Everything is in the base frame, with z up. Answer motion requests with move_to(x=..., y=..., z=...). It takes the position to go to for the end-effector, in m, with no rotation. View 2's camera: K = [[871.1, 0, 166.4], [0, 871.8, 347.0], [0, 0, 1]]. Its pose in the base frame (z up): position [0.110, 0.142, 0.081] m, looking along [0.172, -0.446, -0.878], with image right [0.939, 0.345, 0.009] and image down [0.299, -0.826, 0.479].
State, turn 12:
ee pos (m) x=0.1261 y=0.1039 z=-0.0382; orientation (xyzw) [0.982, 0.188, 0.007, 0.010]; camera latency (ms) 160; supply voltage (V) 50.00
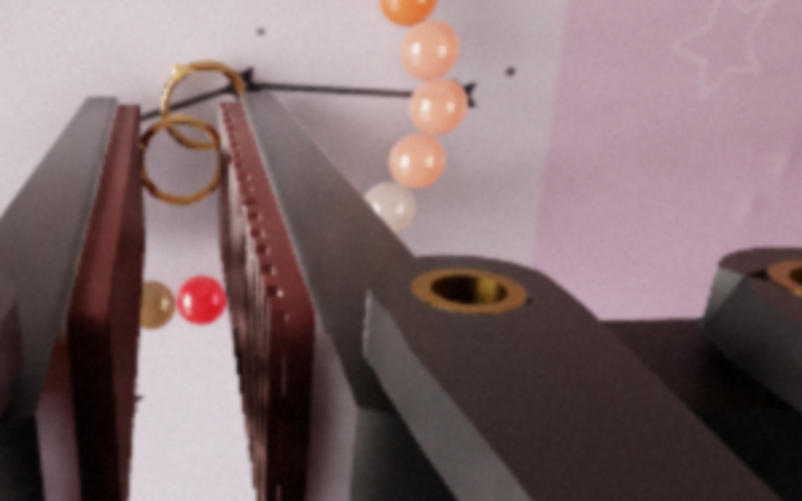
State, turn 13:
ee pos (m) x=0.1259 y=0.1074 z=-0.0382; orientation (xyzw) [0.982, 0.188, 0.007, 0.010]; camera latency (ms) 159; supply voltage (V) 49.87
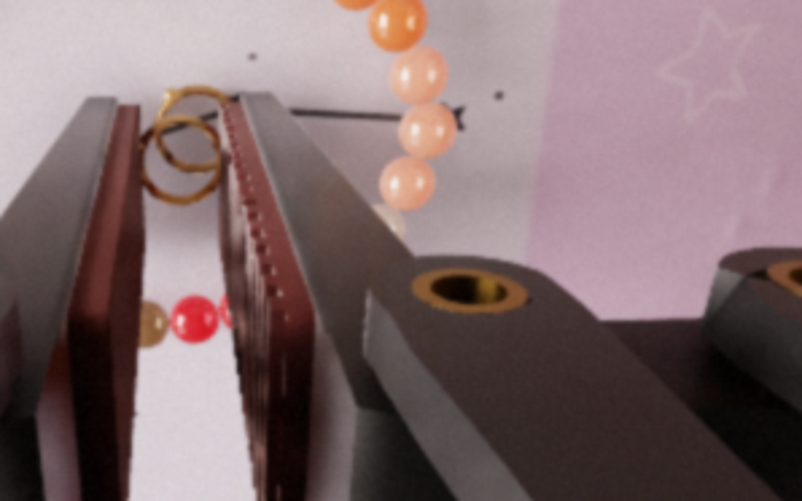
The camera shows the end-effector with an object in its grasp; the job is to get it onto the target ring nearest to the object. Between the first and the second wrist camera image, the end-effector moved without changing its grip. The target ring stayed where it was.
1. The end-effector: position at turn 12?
x=0.1261 y=0.1039 z=-0.0382
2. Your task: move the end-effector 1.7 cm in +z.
move_to(x=0.1259, y=0.1074, z=-0.0212)
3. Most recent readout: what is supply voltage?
49.87 V
